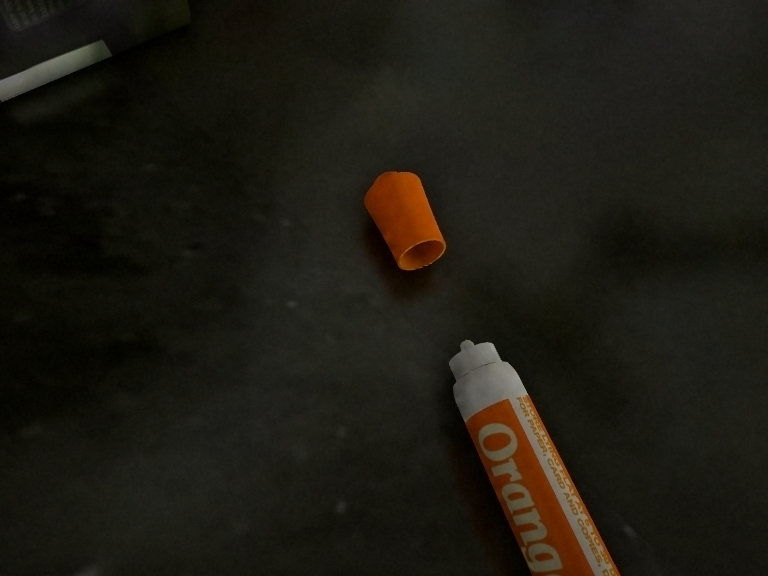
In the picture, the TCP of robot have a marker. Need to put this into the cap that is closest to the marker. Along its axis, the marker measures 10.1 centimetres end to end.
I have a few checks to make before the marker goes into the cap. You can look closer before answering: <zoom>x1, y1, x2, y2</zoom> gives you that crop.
<zoom>240, 170, 640, 570</zoom>
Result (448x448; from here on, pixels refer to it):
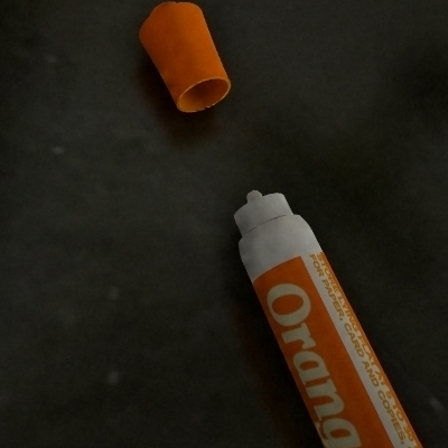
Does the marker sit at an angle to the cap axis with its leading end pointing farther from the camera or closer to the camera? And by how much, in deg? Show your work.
If it were straight, the marker would be seen about 71° from end-on
It's seen about 71° from end-on
Its rear end leans 71 - 71 = 0°
Answer: 0°
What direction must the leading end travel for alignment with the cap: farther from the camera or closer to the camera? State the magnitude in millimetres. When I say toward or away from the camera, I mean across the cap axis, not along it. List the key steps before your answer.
Leading end at (251, 191), cap at (203, 95)
Gap along the axis ≈ 29.4 mm
Pushed straight in, it lands at (203, 90)
Its miss has a component of 4.6 px closer to the camera
Scale that way ≈ 1.87 px/mm
Offset = 4.6 / 1.87 = 2.5 mm
Answer: 2.5 mm farther
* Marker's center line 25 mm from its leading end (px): (299, 292)
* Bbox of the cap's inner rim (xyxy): [179, 78, 228, 110]
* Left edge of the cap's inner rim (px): (179, 106)
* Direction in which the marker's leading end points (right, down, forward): [-0.35, -0.82, 0.46]
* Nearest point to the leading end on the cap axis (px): (251, 195)
